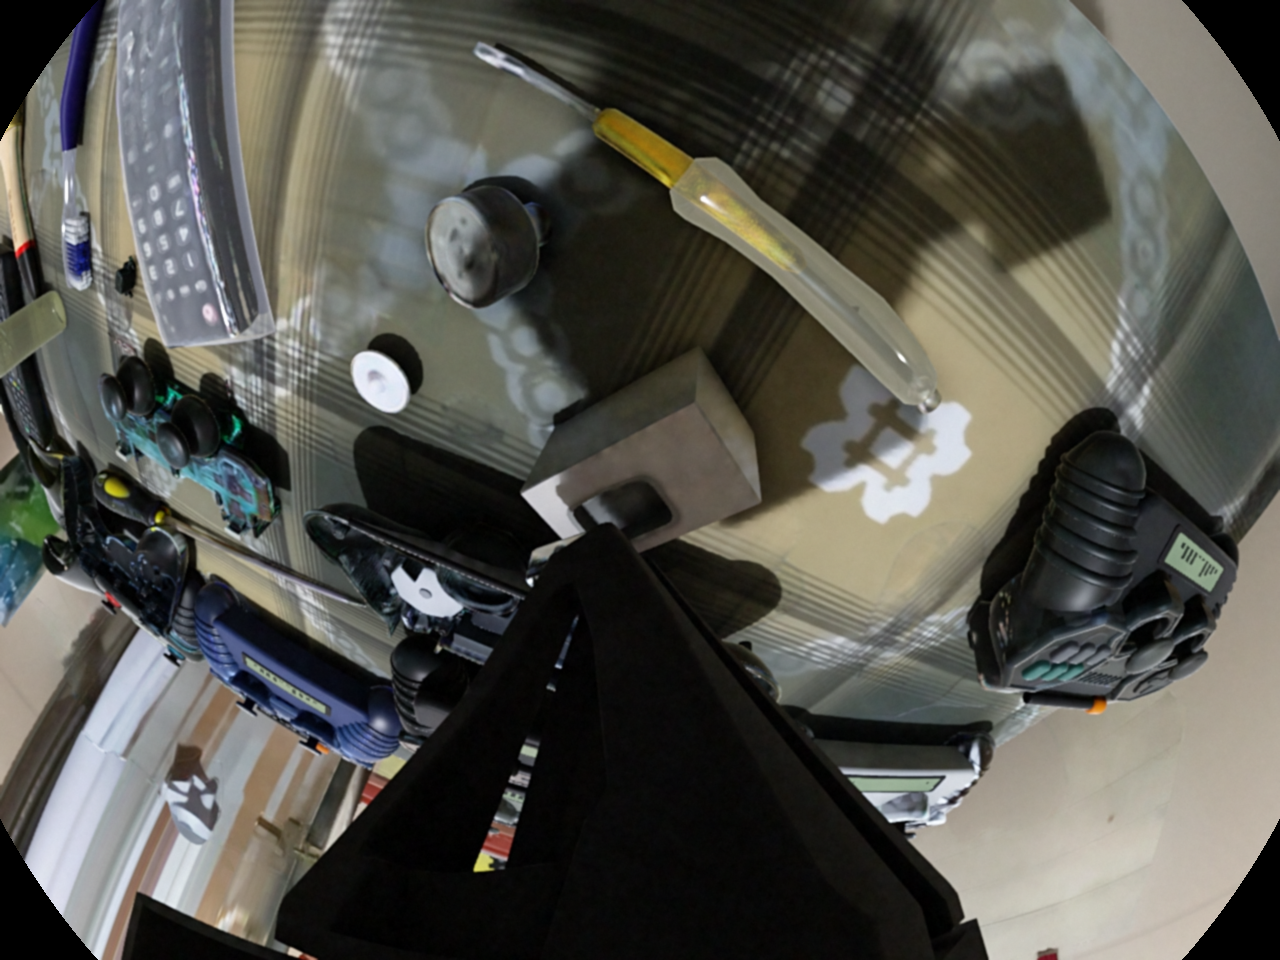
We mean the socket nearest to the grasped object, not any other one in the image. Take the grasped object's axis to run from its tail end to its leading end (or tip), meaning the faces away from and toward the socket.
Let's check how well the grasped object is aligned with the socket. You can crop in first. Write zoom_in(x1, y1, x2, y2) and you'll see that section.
zoom_in(460, 410, 730, 680)
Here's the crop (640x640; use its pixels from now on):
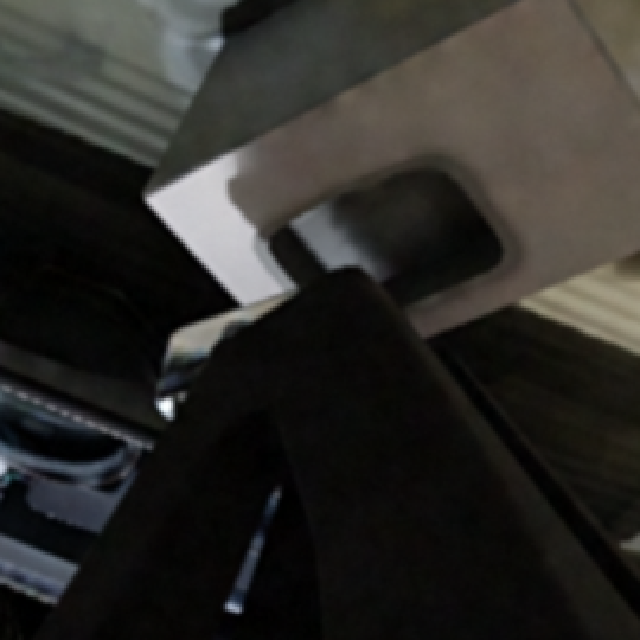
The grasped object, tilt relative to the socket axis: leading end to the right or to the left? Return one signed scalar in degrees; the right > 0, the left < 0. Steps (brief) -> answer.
Leading end at (283, 344)
10 mm back along its center line: (249, 438)
If it were straight, that would be at (255, 432)
The difference has a component of 5.0 px to the left
At about 12.72 px/mm, that's 5.0 / 12.72 = 0.4 mm
Its tail end leans asin(0.4 / 10) = 2° that way, so its leading end points to the right
Answer: 2
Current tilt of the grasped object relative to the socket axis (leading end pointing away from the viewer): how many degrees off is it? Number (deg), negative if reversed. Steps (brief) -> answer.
If it were straight, the grasped object would be seen about 47° from end-on
It's seen about 53° from end-on
Its tail end leans 53 - 47 = 6° away from the viewer, so its leading end points toward the viewer
Answer: -6
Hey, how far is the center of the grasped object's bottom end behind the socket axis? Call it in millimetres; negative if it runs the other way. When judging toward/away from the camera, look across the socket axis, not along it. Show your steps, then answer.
Leading end at (283, 344), socket at (381, 249)
Gap along the axis ≈ 18.5 mm
Pushed straight in, it lands at (325, 210)
Its miss has a component of 22.2 px toward the viewer
Scale that way ≈ 7.86 px/mm
Offset = 22.2 / 7.86 = 2.8 mm
Answer: -2.8
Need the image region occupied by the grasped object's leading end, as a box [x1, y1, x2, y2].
[175, 280, 394, 400]
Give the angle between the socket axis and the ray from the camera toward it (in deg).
41
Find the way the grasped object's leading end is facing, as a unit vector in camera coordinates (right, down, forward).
[0.19, -0.65, 0.74]
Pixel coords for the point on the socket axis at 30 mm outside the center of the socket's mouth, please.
(322, 489)
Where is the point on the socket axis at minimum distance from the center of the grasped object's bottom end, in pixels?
(348, 386)
